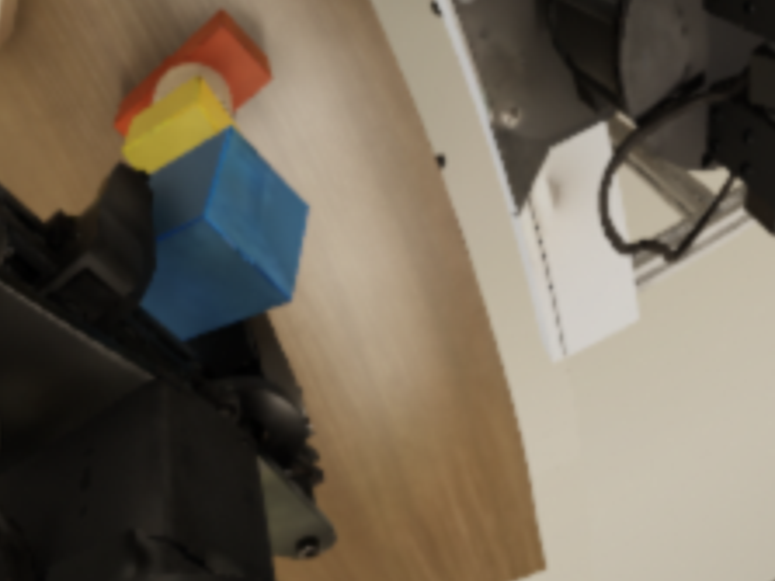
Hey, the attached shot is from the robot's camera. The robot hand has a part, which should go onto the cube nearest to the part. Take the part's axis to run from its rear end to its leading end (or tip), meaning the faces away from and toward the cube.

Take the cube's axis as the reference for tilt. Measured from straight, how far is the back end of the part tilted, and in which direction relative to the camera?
18°, away from the camera

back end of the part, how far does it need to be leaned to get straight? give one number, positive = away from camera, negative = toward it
-18°

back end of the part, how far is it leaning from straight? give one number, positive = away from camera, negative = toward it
+18°

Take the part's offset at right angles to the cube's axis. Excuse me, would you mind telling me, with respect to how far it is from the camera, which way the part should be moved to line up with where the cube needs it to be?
Farther from the camera

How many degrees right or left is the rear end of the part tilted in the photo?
10° left.

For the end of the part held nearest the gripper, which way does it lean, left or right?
left

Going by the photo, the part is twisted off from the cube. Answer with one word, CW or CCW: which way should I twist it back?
CW
